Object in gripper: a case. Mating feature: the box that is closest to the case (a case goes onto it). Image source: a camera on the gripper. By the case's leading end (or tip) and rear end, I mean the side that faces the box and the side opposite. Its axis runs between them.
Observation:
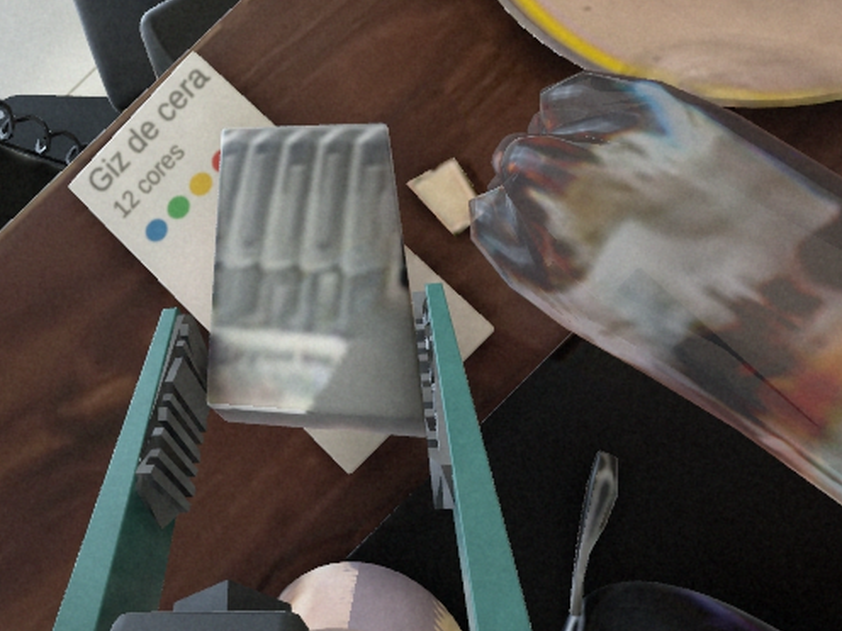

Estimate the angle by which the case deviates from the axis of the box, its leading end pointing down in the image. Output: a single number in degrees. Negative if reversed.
21
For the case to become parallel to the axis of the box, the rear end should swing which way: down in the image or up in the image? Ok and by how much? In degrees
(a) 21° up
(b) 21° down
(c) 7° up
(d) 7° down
b
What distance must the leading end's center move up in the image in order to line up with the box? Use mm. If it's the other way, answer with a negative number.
12.5
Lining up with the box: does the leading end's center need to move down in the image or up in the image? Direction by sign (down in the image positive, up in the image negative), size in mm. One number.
-12.5
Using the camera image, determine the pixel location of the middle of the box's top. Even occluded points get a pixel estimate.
(263, 251)
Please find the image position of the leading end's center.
(317, 276)
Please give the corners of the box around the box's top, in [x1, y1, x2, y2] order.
[65, 48, 497, 485]
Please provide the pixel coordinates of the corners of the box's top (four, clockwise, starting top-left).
(192, 48), (497, 328), (345, 485), (65, 185)
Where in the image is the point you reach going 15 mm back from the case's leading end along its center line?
(307, 256)
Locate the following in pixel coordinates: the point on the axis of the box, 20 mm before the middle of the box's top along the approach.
(249, 246)
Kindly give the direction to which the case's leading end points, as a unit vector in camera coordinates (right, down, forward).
[0.20, 0.46, 0.87]
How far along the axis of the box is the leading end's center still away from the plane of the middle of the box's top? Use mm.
Hard to tell from this far: about 37 to 61 mm. A closer look would help.
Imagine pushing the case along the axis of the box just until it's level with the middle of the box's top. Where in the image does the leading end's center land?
(336, 281)
